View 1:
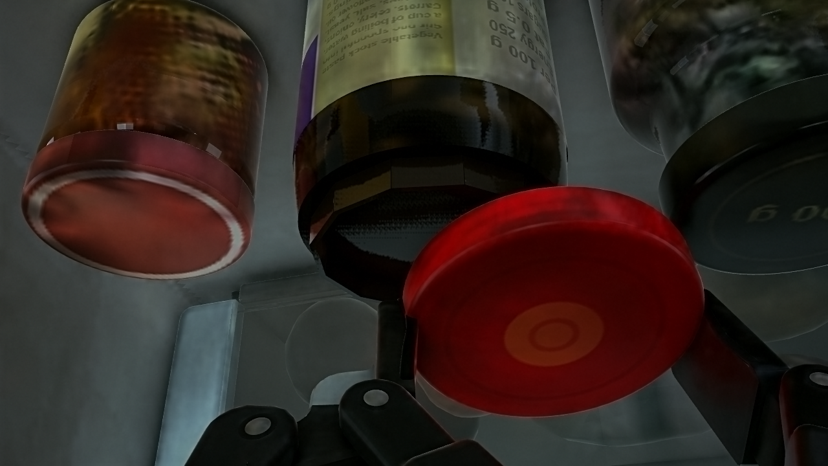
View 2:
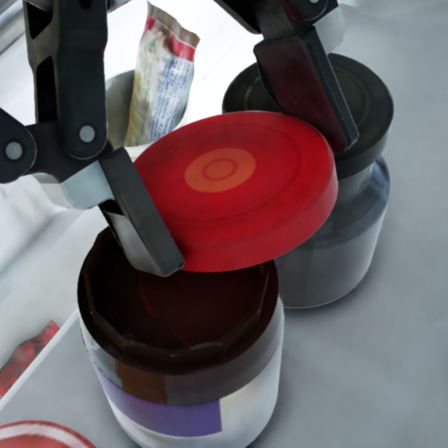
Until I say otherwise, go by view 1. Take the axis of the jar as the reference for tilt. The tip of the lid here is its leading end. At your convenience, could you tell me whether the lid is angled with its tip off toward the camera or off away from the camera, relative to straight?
Away
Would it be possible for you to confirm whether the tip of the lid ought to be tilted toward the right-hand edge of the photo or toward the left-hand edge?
It ought to be tilted toward the right-hand edge.
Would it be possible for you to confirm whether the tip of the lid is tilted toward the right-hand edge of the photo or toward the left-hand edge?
It is tilted toward the left-hand edge.
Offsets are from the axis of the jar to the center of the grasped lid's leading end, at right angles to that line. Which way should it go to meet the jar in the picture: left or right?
Left
